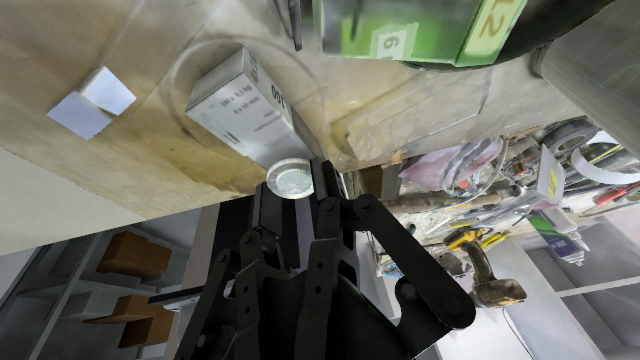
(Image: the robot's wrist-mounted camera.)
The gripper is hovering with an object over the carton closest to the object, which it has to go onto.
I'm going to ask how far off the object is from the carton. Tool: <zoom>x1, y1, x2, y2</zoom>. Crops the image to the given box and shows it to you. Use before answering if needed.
<zoom>210, 90, 360, 240</zoom>
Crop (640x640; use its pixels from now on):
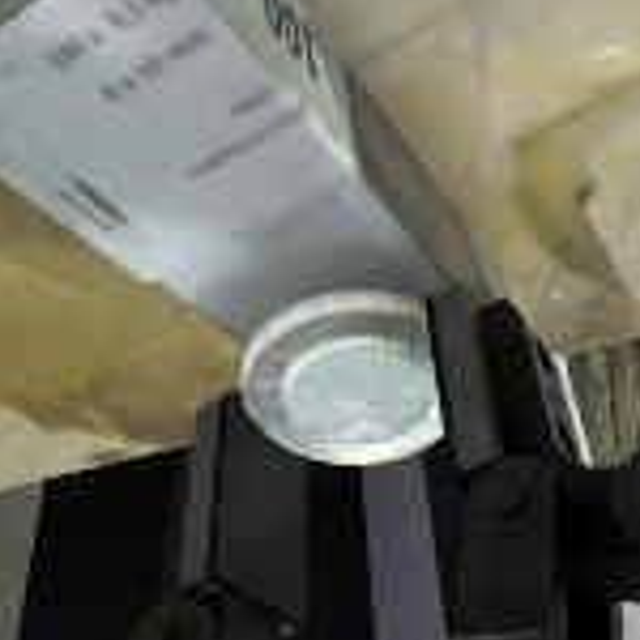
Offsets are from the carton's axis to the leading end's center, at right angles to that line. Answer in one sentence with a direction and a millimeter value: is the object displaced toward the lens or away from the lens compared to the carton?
It is displaced 4 mm away from the lens.
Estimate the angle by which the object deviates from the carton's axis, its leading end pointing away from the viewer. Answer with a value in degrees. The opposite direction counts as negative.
5
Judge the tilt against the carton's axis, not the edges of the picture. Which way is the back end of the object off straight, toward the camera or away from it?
Toward the camera, by 5°.
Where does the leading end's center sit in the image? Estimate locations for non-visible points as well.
(359, 373)
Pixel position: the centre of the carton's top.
(358, 327)
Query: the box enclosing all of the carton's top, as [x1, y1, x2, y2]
[144, 157, 532, 445]
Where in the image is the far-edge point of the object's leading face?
(365, 445)
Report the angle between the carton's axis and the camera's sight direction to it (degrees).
48°
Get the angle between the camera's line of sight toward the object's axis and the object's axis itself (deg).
46°
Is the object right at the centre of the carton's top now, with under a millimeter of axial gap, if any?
no
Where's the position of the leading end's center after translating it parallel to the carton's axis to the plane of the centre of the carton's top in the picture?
(356, 342)
